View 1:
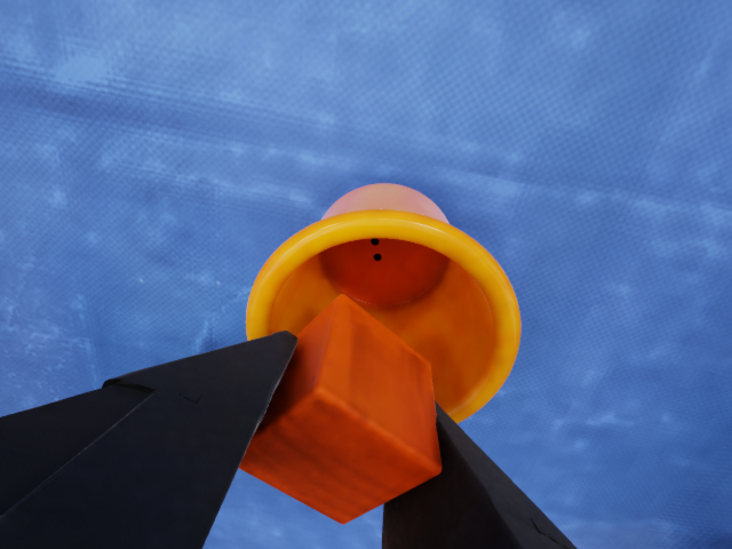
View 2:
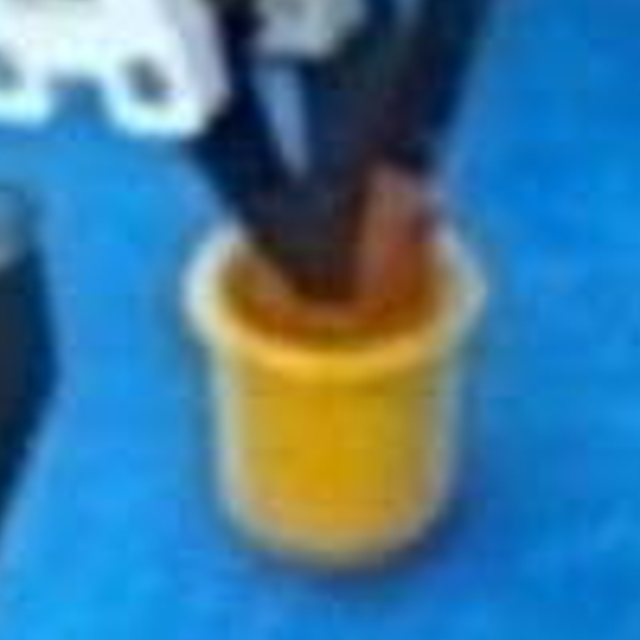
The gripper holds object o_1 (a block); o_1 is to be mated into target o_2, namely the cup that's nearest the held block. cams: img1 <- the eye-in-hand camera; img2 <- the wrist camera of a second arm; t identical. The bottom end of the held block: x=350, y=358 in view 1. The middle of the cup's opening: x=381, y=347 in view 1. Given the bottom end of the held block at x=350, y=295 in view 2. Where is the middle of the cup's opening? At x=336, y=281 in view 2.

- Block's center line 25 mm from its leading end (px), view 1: x=332, y=468
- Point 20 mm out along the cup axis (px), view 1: x=377, y=420
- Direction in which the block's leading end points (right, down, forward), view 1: [0.07, -0.49, 0.87]
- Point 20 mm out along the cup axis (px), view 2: x=335, y=203
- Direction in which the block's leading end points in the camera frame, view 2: [-0.12, 0.79, 0.60]
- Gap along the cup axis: 1 mm
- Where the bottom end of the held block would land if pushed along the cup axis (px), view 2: x=350, y=300
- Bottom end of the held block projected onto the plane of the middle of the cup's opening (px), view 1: x=350, y=355
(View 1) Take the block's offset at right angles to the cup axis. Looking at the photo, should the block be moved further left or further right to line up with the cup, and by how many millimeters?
Further right, 6 mm
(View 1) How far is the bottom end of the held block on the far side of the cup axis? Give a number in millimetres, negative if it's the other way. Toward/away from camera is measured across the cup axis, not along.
+3
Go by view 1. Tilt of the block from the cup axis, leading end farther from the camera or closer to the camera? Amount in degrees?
Closer, 4°
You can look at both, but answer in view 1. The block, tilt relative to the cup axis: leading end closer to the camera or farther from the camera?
Closer
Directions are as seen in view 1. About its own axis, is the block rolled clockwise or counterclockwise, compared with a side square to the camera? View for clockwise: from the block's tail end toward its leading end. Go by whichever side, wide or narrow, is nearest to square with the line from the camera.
Clockwise
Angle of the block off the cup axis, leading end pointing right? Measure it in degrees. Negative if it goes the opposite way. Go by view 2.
-4
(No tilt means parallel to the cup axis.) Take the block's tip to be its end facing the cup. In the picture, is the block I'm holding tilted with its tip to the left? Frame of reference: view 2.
Yes
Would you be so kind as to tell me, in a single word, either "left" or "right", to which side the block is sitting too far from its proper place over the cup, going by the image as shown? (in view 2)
right
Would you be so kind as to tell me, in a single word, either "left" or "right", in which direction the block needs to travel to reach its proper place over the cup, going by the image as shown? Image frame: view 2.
left
